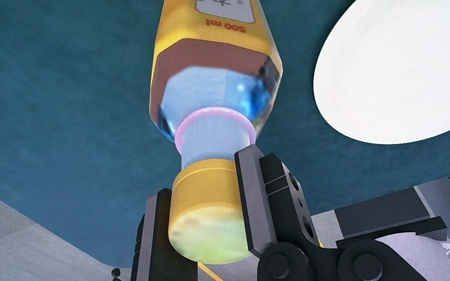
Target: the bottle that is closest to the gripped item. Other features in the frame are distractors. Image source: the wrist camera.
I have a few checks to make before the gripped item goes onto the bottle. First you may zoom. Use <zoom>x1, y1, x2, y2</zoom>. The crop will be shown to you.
<zoom>160, 111, 330, 281</zoom>
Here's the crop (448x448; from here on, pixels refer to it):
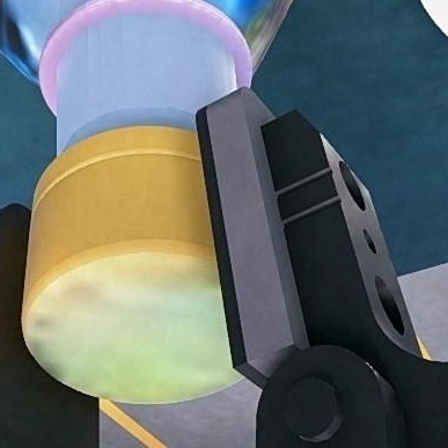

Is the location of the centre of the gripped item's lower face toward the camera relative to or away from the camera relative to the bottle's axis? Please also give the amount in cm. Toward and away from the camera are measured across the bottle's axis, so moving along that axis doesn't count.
0.21 cm away

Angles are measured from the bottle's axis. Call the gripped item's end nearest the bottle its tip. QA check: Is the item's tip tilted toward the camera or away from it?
The tip is tilted 5° away from the camera.

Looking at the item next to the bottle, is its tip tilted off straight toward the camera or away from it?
Its tip is tilted off away from the camera.

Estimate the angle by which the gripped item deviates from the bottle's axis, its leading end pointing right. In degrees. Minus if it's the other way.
1

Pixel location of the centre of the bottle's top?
[150, 172]

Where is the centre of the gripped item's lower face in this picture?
[148, 209]

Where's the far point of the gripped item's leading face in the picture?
[150, 282]

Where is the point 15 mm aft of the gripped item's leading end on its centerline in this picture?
[148, 297]

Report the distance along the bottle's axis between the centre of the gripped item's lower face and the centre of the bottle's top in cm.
0.50 cm

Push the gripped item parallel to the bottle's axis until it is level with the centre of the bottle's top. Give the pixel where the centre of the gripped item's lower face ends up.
[147, 182]

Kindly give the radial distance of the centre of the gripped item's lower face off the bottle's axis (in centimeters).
0.22
